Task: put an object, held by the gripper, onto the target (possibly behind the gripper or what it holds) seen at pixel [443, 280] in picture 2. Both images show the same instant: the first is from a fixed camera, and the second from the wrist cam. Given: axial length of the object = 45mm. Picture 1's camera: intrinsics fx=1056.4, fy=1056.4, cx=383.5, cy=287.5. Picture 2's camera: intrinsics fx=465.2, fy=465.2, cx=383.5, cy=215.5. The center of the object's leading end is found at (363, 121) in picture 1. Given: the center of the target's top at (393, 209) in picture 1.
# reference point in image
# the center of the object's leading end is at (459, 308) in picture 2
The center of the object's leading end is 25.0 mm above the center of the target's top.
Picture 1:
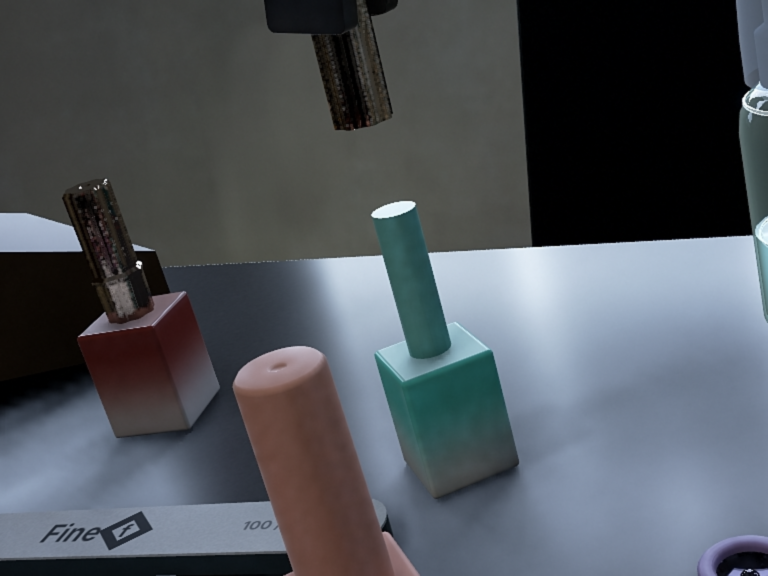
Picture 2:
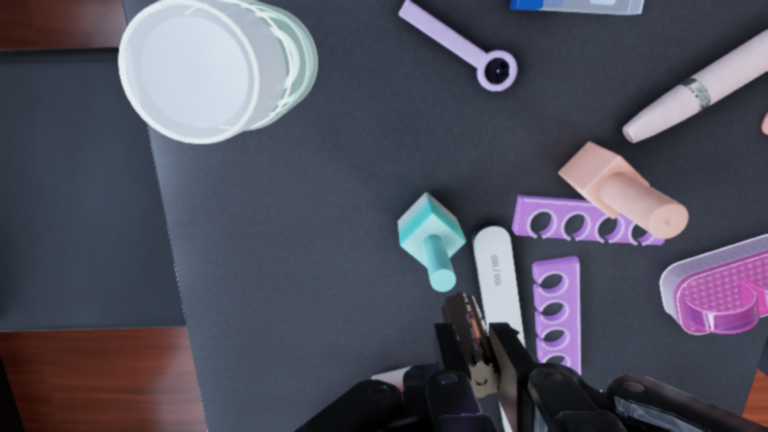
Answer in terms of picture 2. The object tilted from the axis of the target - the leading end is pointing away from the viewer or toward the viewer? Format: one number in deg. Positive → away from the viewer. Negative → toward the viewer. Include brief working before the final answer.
If it were straight, the object would be seen about 33° from end-on
It's seen about 32° from end-on
Its tail end leans 33 - 32 = 1° toward the viewer, so its leading end points away from the viewer
Answer: 1

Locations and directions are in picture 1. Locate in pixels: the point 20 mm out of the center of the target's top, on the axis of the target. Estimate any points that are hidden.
(373, 136)

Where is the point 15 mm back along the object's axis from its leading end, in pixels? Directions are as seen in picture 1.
(349, 61)

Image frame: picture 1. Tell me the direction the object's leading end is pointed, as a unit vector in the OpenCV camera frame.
[0.22, 0.91, 0.36]

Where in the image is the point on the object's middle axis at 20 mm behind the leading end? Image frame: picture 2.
(468, 336)

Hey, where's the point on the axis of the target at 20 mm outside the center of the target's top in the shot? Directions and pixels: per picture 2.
(449, 303)

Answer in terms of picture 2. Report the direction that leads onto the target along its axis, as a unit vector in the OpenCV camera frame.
[-0.01, -0.36, 0.93]

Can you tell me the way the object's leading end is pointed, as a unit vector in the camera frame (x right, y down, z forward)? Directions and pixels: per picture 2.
[0.00, -0.33, 0.94]

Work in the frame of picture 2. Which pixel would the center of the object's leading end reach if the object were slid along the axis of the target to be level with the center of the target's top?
(450, 279)

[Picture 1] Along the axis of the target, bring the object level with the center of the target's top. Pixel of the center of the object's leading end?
(388, 214)
